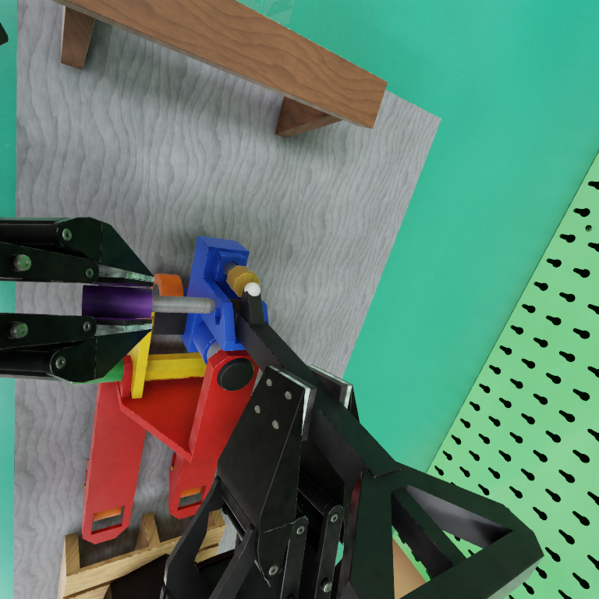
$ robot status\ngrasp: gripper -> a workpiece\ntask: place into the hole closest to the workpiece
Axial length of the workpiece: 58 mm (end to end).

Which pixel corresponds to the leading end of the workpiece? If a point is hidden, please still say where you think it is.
(213, 305)

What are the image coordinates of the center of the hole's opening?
(217, 315)

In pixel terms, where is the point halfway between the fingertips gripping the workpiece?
(118, 302)

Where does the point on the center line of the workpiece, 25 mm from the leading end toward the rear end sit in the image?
(162, 304)

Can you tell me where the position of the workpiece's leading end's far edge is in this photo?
(211, 305)

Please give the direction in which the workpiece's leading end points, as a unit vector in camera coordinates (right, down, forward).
[0.87, 0.04, 0.49]

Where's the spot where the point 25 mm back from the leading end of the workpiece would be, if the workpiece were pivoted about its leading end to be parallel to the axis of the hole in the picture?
(163, 303)

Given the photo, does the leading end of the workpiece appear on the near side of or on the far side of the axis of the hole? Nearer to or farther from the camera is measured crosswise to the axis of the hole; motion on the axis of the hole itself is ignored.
near side

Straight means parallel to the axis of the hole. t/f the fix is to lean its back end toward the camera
true

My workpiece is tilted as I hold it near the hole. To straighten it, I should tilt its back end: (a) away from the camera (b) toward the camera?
b

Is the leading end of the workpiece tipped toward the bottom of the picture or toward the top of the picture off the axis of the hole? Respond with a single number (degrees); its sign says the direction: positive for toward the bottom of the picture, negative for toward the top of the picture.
-0.2

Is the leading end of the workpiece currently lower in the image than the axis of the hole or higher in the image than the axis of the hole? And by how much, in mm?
5 mm higher
